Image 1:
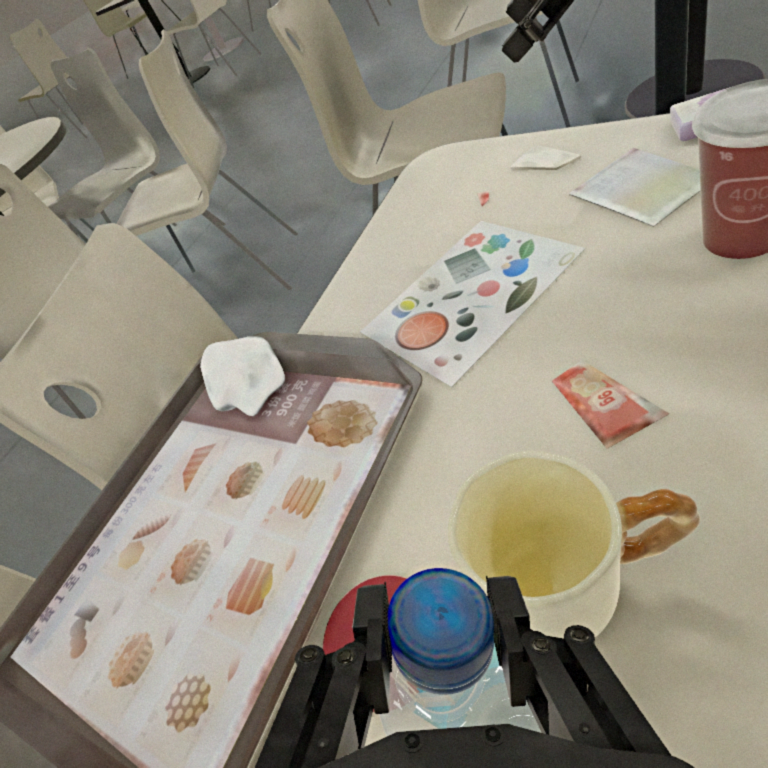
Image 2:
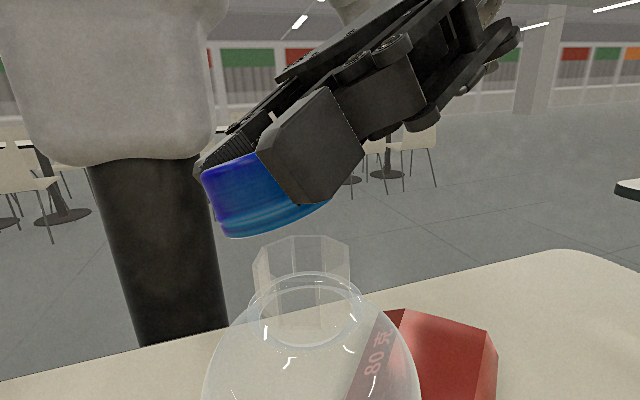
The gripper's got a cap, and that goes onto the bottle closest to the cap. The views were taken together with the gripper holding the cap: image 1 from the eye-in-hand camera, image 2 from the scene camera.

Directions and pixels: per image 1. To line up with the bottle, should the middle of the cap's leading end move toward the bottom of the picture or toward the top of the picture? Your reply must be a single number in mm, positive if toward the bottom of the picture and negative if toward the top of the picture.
0.3
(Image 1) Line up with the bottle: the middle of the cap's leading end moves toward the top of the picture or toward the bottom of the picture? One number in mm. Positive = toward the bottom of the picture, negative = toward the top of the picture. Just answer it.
0.3
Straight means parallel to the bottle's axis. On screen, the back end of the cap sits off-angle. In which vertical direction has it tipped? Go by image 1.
Up
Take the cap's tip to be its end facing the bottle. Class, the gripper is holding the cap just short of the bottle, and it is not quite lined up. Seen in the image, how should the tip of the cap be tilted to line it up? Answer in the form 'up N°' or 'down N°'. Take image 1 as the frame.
up 10°
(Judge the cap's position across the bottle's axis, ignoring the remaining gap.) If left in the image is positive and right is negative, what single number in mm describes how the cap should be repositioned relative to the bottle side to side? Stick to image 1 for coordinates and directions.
+8.0 mm
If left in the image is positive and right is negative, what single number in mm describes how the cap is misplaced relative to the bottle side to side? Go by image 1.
-8.0 mm
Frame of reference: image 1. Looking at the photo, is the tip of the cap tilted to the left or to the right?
To the left.
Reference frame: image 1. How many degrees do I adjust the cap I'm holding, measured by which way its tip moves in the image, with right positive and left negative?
14°
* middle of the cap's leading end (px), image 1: (441, 641)
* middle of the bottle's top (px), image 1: (426, 654)
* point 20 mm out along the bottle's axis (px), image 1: (406, 635)
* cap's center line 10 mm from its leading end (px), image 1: (440, 624)
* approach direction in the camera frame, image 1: [0.34, 0.63, 0.70]
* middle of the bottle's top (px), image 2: (302, 254)
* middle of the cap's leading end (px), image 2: (280, 211)
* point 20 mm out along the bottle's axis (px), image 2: (297, 181)
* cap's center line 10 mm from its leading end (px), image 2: (266, 177)
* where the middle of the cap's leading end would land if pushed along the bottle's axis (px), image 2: (283, 245)
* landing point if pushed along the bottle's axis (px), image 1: (450, 651)
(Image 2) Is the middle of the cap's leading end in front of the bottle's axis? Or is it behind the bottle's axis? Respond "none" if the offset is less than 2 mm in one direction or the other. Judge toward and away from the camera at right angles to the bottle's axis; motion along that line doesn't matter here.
behind
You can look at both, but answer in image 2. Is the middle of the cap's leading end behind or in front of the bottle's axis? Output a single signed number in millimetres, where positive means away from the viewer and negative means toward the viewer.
6.4
